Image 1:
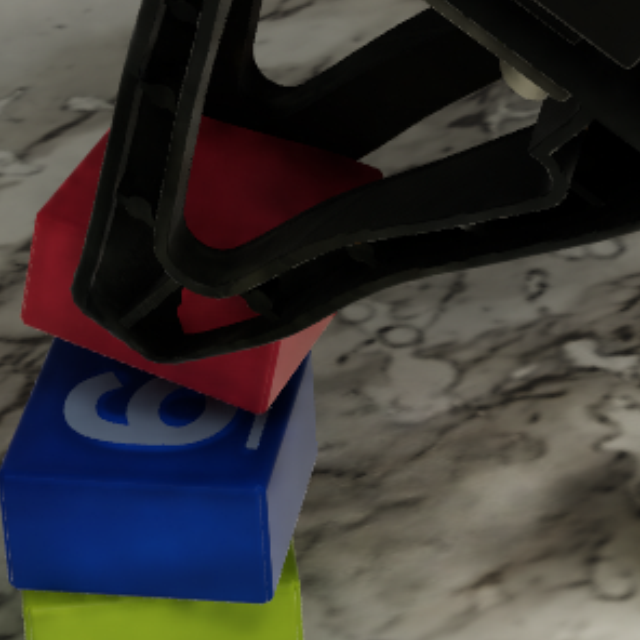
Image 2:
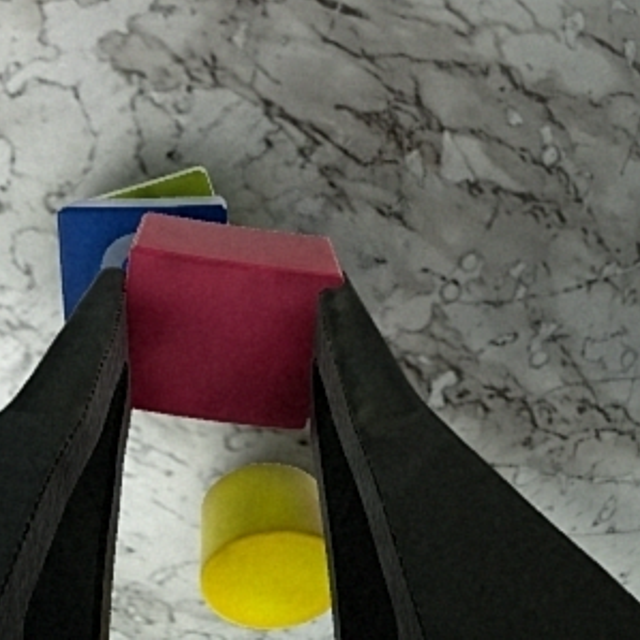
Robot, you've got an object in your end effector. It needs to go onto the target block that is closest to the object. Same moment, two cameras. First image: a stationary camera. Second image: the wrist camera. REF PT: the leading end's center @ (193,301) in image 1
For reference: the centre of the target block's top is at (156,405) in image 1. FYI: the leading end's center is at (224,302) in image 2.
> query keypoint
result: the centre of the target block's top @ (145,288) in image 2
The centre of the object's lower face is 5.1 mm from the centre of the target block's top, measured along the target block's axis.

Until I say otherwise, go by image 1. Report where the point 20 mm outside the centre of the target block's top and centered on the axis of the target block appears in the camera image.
(143,247)
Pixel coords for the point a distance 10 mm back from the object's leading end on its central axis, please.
(206,229)
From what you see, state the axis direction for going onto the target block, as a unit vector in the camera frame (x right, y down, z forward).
[0.05, 0.84, 0.54]
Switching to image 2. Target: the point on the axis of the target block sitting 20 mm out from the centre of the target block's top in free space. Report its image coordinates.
(132,319)
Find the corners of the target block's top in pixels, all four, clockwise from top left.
(54,207), (227,203), (236,361), (66,364)
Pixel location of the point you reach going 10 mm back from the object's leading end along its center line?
(223,332)
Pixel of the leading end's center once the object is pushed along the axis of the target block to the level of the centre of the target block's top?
(223,294)
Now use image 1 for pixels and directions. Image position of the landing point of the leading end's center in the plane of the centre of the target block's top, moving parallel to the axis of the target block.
(196,340)
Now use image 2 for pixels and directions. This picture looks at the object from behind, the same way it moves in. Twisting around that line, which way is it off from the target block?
Clockwise.
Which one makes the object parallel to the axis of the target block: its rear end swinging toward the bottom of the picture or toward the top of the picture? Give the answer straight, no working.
up
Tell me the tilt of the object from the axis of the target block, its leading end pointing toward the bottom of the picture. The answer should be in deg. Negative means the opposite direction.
-13
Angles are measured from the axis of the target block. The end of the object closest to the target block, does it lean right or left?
It leans right.
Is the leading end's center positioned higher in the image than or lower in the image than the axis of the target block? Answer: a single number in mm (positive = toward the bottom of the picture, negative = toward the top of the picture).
1
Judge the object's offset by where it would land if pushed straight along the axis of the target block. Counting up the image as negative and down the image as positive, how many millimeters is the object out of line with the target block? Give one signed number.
+1 mm
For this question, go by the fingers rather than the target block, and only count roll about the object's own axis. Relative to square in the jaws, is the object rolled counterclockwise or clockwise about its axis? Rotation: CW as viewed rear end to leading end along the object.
clockwise
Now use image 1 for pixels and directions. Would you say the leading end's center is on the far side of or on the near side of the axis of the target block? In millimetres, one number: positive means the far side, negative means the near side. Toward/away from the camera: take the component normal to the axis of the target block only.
13
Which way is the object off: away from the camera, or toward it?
away
